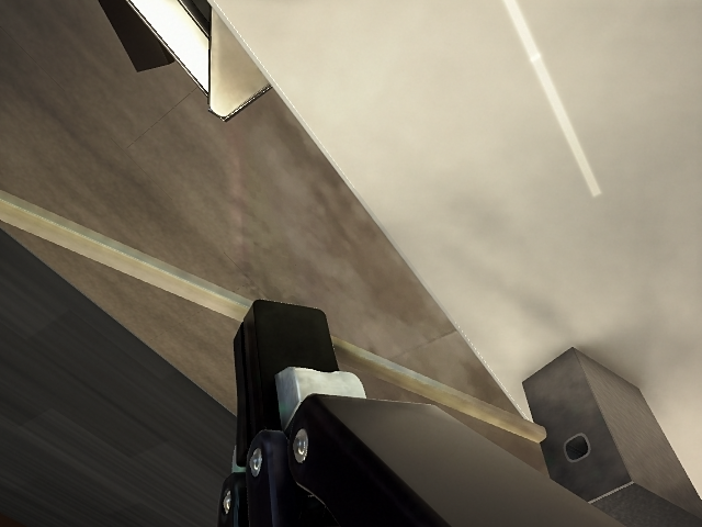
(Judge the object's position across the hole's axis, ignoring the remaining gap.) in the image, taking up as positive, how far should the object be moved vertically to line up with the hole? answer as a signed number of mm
+2 mm
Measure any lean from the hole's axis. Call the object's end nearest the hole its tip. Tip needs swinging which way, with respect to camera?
Away from the camera.
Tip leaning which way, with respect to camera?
Toward the camera.
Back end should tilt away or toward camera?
toward
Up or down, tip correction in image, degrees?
Down 4.4°
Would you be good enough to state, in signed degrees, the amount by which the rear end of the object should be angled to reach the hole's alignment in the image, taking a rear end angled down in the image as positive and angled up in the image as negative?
-4.4°
